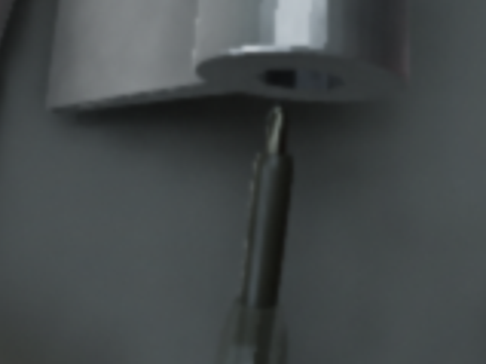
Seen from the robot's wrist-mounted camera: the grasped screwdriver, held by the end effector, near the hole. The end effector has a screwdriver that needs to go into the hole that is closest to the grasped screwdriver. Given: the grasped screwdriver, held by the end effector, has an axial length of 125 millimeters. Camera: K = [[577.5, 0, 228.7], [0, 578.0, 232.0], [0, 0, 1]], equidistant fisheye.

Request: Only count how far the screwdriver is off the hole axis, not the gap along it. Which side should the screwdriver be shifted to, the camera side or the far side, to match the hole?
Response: The far side, 5.6 mm.

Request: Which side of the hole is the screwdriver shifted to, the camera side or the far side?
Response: The camera side, 5.6 mm.

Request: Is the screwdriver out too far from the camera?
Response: No

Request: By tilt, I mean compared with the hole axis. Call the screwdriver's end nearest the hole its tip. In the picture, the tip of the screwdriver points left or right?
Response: right

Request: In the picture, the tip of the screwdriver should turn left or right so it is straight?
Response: left

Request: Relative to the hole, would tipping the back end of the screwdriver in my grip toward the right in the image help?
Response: Yes

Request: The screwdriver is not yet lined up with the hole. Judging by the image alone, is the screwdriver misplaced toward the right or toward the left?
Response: Toward the left

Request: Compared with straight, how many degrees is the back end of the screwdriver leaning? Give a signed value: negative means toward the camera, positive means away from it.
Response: +11°

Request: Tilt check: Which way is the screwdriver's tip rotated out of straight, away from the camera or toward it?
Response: The tip is rotated 11° toward the camera.

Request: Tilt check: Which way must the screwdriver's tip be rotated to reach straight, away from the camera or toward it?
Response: The tip must be rotated 11° away from the camera.
